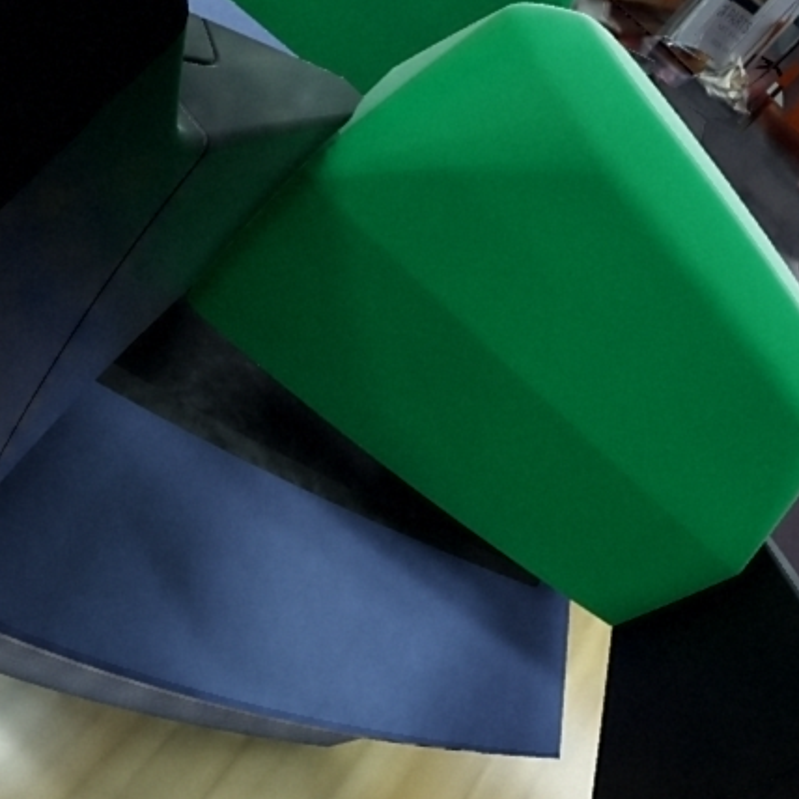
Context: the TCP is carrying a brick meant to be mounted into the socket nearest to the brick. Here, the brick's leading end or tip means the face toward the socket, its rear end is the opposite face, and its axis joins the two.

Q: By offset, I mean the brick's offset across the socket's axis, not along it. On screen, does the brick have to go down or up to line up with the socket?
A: Up

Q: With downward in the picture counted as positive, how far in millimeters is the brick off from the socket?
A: +8.0 mm

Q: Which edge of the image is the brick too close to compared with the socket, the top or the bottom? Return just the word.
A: bottom

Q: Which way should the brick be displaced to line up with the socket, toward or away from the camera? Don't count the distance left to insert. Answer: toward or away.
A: toward

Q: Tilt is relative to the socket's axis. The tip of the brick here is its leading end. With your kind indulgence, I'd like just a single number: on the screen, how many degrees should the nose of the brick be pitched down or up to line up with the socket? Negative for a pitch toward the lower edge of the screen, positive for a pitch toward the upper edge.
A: +11°

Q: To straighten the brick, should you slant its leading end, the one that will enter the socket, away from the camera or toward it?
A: away

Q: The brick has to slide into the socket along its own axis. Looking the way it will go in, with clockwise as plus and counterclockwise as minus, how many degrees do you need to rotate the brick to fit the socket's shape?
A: -14°
